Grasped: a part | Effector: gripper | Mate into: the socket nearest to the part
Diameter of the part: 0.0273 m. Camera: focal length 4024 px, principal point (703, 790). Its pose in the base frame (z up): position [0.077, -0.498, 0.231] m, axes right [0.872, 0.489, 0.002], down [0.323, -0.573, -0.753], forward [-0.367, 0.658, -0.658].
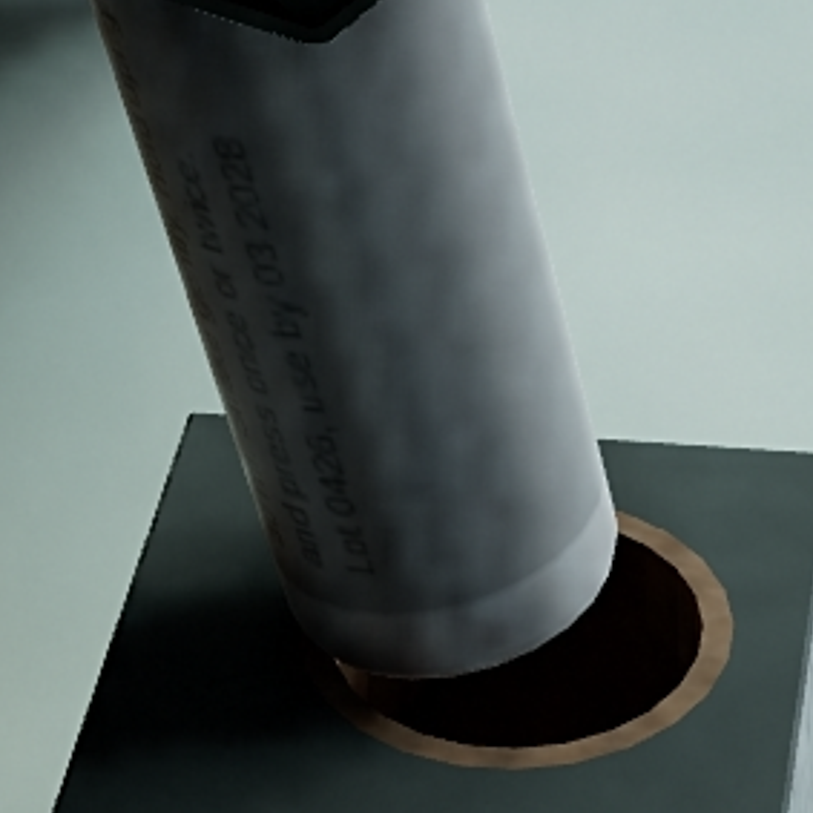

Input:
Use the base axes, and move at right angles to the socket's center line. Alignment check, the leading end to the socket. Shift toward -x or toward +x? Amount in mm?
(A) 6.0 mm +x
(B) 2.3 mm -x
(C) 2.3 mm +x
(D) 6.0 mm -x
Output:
A
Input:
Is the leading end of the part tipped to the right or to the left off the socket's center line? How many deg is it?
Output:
11° right
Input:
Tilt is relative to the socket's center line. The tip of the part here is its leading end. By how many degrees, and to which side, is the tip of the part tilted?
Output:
11° to the right
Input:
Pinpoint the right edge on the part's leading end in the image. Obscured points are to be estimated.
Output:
(619, 548)
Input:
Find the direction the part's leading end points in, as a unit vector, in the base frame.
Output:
[0.15, 0.11, -0.98]
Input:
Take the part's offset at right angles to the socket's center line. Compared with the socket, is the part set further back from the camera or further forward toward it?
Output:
Further back
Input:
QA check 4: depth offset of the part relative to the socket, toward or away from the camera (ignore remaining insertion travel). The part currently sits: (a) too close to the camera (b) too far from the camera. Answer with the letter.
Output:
b
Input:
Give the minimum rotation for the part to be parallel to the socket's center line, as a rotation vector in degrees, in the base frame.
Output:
[-6, 8, 0]
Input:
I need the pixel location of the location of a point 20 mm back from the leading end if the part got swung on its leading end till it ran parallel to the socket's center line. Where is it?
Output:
(448, 376)
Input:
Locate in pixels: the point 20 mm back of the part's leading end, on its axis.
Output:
(401, 383)
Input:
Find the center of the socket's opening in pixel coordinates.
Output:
(517, 627)
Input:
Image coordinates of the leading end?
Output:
(458, 578)
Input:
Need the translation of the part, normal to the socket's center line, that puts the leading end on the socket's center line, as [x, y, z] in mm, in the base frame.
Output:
[6.0, -0.8, 0.0]
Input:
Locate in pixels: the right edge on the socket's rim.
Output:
(703, 620)
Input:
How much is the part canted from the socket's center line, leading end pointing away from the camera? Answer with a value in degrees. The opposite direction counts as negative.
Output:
1
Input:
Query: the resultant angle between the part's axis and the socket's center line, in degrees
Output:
11
